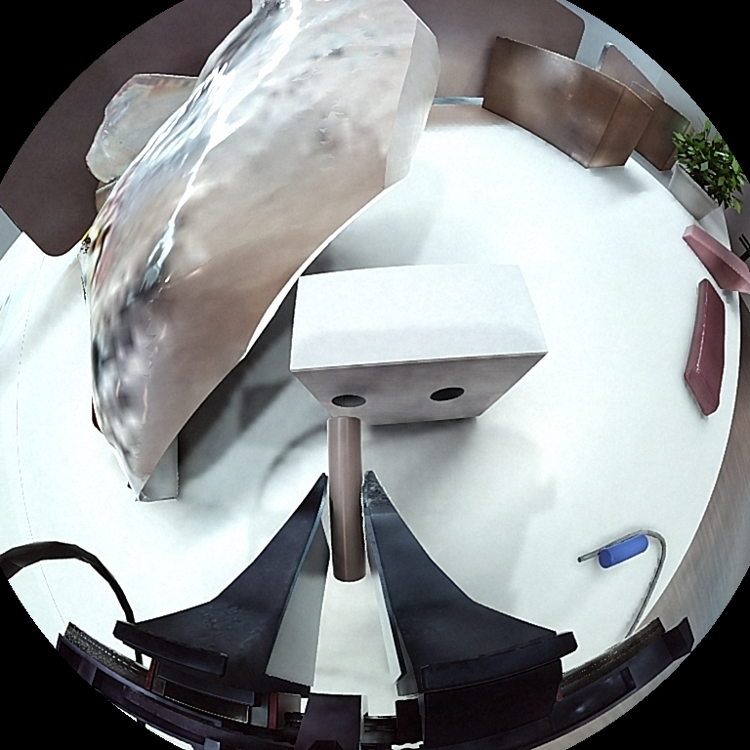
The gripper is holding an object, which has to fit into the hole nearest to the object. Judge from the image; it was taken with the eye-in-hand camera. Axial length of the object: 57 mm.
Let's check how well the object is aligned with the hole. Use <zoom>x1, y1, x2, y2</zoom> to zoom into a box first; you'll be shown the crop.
<zoom>180, 320, 490, 630</zoom>
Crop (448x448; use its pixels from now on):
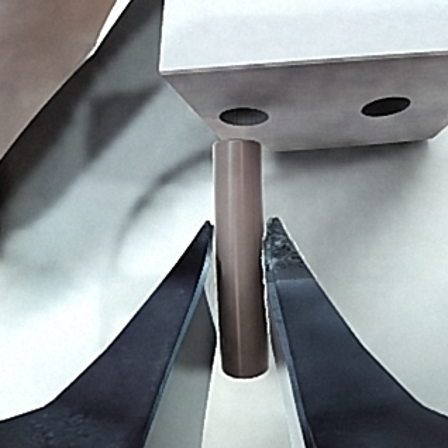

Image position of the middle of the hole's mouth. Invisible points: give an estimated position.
(243, 117)

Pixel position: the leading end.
(237, 143)

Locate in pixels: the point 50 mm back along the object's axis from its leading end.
(244, 341)

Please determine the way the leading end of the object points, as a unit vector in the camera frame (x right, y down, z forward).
[-0.04, -0.96, 0.29]

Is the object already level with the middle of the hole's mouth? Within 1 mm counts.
no

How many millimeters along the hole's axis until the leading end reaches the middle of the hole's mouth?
10 mm

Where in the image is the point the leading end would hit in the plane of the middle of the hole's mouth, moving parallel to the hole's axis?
(236, 106)

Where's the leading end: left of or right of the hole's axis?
left

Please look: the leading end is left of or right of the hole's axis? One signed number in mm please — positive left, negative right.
2

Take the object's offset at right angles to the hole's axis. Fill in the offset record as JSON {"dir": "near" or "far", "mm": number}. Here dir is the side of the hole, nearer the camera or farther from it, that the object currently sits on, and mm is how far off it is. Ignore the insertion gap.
{"dir": "near", "mm": 11}

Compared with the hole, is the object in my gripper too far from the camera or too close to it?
It's too close to the camera.

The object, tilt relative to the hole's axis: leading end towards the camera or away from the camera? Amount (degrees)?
towards, 4.3 degrees

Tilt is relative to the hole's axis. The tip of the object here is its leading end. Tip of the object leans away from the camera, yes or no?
No
